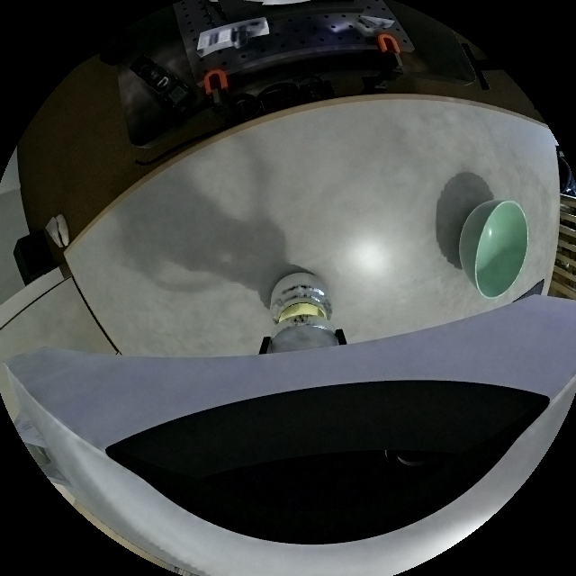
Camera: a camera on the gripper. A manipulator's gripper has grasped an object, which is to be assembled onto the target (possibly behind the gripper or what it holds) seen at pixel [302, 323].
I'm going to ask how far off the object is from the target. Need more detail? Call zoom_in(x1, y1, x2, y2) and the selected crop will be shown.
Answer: zoom_in(220, 240, 370, 390)
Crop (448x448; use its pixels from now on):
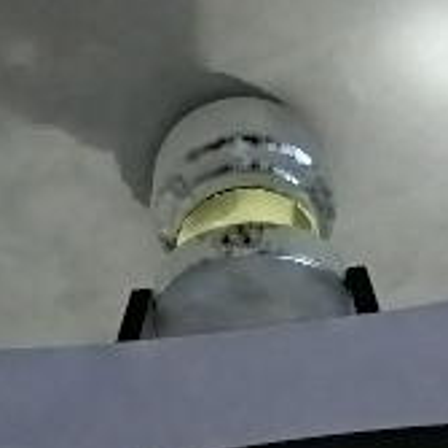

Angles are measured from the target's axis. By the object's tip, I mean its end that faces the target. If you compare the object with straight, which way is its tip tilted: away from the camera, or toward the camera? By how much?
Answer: Toward the camera, 11 degrees

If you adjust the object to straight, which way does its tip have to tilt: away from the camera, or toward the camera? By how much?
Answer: Away from the camera, 11 degrees

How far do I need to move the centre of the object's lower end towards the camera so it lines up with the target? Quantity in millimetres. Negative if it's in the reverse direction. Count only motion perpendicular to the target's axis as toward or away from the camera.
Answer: -14.4

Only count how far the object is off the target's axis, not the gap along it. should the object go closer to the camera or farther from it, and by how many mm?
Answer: farther from the camera, 14.4 mm

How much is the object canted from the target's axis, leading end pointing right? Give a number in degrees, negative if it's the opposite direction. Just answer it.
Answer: 1

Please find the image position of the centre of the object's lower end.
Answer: (251, 290)

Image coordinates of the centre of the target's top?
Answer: (247, 250)

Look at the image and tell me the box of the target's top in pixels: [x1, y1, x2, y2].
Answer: [174, 187, 318, 306]

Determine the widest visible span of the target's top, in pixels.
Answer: 145

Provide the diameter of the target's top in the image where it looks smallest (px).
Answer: 118

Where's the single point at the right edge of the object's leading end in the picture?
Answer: (348, 282)

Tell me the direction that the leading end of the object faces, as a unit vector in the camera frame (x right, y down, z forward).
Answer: [0.01, -0.61, 0.79]

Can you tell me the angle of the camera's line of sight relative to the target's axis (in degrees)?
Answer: 36

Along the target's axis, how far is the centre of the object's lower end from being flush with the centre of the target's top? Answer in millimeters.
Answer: 41.9 mm

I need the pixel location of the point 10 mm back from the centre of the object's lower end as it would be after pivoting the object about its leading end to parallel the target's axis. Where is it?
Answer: (253, 310)

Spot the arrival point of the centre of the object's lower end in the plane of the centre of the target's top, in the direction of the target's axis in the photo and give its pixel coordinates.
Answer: (245, 220)
